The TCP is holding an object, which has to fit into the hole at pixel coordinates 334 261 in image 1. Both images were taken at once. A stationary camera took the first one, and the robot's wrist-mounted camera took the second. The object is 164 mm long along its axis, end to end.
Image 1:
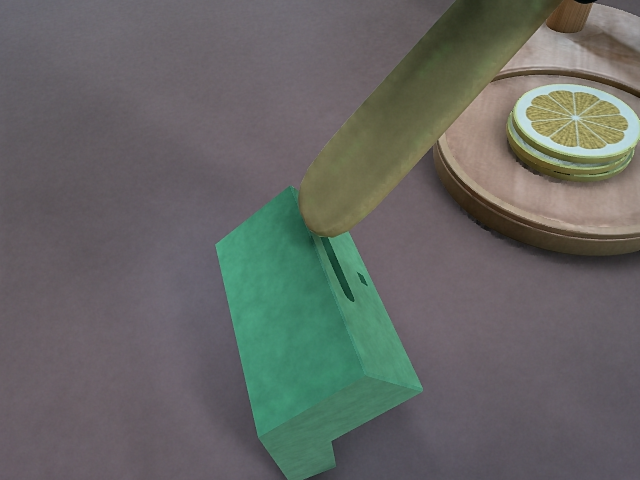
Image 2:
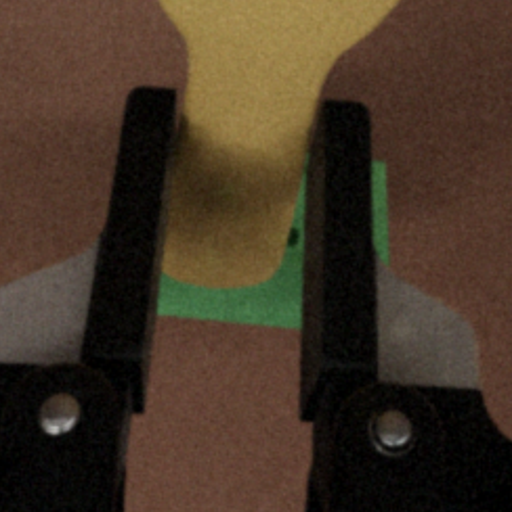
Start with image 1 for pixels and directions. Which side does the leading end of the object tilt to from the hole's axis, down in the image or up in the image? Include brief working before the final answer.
Leading end at (305, 221)
50 mm back along its center line: (455, 55)
If it were straight, that would be at (480, 89)
The difference has a component of 39.8 px up in the image
At about 4.72 px/mm, that's 39.8 / 4.72 = 8.4 mm
Its back end leans asin(8.4 / 50) = 10° that way, so its leading end points down in the image
=> Down
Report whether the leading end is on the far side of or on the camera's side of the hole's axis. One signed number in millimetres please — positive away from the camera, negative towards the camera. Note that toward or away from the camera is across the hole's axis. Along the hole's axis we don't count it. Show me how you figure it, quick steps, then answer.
Image 1: leading end at (305, 221), hole at (334, 261)
Image 2: leading end at (214, 280), hole at (243, 232)
Let g be the gap along the axis, d the offset away from image 1's camera, and s the offset downward in image 1
s ≈ -12.9 mm
In image 1 it looks -0.2 mm out along the axis: 0.95 g + 0.3 d + 0.02 s = -0.2
In image 2 it looks -2.4 mm across the axis (right is positive): -0.79 d + 0.61 s = -2.4
Solving: g = 2.2 mm, d = -6.9 mm
=> -6.9
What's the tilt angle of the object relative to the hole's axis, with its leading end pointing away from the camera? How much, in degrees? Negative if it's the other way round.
+6
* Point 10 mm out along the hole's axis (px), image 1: (364, 240)
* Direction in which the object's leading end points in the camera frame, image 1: [-0.63, 0.67, 0.39]
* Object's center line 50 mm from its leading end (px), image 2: (231, 203)
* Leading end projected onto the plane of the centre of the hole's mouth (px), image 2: (212, 285)
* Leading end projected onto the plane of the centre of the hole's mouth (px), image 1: (298, 226)
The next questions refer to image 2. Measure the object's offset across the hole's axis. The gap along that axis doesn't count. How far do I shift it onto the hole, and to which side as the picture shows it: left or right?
2.6 mm to the right
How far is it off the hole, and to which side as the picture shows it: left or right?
2.6 mm to the left
